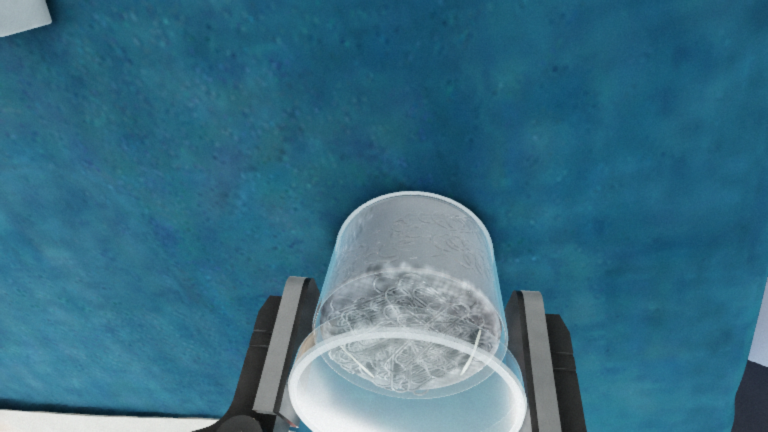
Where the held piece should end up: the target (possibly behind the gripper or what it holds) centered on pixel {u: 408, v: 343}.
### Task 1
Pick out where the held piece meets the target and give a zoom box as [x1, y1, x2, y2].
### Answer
[260, 22, 670, 432]
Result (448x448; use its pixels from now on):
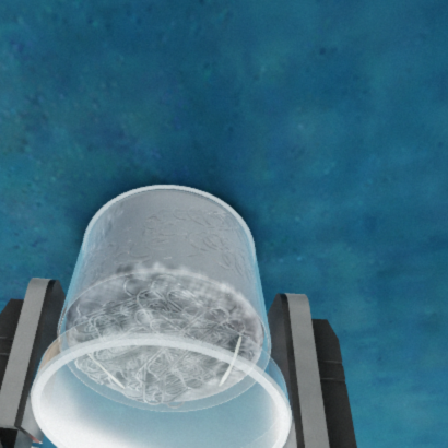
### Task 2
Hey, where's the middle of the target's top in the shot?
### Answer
(161, 351)
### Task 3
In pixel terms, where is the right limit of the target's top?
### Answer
(271, 360)
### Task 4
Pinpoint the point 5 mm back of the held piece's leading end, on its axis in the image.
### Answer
(157, 414)
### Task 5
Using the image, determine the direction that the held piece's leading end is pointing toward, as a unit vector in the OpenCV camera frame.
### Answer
[0.11, -0.58, 0.81]
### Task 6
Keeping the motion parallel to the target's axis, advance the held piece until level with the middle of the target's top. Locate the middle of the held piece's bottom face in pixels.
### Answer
(162, 345)
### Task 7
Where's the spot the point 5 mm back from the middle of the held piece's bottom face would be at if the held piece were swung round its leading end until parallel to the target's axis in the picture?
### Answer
(158, 414)
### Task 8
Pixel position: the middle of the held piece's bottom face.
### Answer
(159, 395)
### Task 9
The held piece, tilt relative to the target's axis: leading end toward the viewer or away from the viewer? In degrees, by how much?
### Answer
toward, 1 degree
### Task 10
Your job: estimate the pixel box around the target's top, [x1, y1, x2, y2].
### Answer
[56, 271, 271, 413]
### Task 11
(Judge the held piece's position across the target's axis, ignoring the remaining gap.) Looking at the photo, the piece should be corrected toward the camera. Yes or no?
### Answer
No
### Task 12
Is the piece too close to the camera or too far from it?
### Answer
Too close
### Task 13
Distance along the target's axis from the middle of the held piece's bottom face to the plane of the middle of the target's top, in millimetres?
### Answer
15.3 mm
